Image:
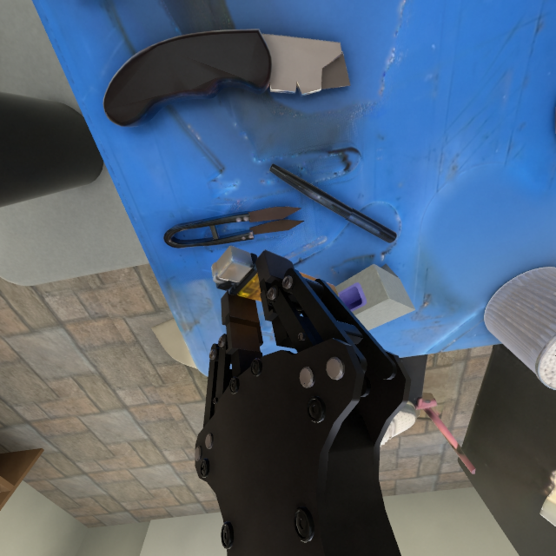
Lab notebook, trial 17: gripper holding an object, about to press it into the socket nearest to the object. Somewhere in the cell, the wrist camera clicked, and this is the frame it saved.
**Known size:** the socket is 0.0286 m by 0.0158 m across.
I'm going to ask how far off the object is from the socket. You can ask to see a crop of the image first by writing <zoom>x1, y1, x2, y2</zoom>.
<zoom>190, 170, 410, 390</zoom>
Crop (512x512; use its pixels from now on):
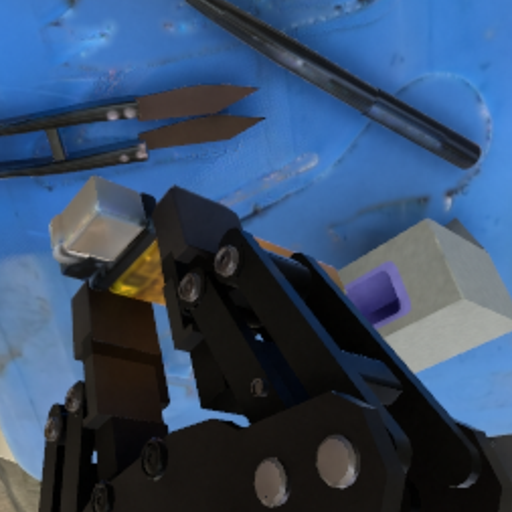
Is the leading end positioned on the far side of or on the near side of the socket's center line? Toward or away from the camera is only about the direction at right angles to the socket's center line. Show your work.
Leading end at (314,303), socket at (358,307)
Gap along the axis ≈ 35.3 mm
Pushed straight in, it lands at (379,323)
Its miss has a component of 24.0 px to the near side
Scale that way ≈ 2.61 px/mm
Offset = 24.0 / 2.61 = 9.2 mm
Answer: near side
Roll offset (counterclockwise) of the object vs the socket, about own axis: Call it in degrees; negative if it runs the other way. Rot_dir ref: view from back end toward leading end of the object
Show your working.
Across its leading end, its midline runs from (286,323) to (343,280)
Matched to the socket, that would run from (285,320) to (345,284)
So it's rolled about 6° counterclockwise
Answer: 6
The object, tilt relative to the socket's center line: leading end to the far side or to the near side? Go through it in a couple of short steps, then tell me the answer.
If it were straight, the object would be seen about 38° from end-on
It's seen about 40° from end-on
Its back end leans 40 - 38 = 2° to the far side, so its leading end points to the near side
Answer: near side
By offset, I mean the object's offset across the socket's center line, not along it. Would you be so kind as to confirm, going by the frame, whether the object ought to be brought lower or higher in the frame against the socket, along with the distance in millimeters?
Higher, 2.9 mm
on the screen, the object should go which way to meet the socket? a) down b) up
b
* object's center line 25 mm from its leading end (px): (254,284)
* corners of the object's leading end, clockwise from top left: (280,309), (336,266), (350,296), (291,338)
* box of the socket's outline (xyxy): [319, 267, 402, 346]
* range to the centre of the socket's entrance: 21.1 cm
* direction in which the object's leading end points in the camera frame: [0.74, 0.25, 0.63]
